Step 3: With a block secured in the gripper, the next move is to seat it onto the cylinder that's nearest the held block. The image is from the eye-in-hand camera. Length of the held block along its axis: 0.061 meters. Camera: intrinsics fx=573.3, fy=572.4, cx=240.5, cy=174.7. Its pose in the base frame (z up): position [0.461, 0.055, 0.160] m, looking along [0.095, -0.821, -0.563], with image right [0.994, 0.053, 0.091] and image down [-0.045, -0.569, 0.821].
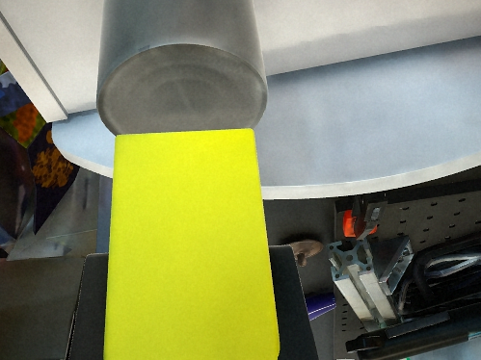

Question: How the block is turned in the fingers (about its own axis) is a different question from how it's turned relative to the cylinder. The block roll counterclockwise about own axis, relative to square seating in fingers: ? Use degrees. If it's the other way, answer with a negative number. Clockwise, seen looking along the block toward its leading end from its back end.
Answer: 0
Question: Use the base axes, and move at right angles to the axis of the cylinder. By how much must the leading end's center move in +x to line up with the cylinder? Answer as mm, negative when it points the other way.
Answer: -0.4
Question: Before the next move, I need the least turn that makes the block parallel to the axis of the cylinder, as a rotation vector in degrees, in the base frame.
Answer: [0, 1, 0]
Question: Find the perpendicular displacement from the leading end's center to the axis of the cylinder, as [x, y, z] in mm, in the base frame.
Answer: [-0.4, -1.7, 0.0]
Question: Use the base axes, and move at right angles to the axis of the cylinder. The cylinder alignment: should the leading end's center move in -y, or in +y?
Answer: -y
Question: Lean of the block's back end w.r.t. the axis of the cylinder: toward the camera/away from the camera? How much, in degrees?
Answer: 0 degrees
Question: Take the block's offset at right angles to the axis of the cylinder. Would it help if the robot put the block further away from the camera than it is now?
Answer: Yes
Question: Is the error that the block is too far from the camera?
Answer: No
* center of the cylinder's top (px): (183, 105)
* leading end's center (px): (188, 169)
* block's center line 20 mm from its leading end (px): (191, 245)
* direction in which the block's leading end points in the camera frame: [-0.08, -0.82, 0.56]
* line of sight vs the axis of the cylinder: 48 degrees
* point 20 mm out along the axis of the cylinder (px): (186, 169)
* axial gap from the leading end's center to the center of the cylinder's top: 21.2 mm
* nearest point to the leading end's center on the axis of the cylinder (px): (186, 173)
